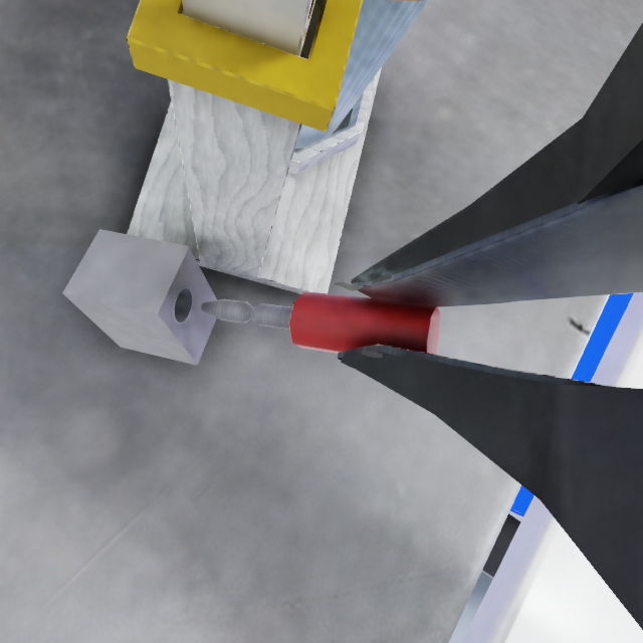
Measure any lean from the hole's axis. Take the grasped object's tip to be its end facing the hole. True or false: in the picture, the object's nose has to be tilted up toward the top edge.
True
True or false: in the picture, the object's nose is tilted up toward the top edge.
False
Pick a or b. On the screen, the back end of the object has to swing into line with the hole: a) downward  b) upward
a
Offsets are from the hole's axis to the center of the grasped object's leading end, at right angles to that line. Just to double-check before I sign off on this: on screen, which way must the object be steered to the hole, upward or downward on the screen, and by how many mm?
Downward, 1 mm
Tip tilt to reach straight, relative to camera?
13° toward the camera.
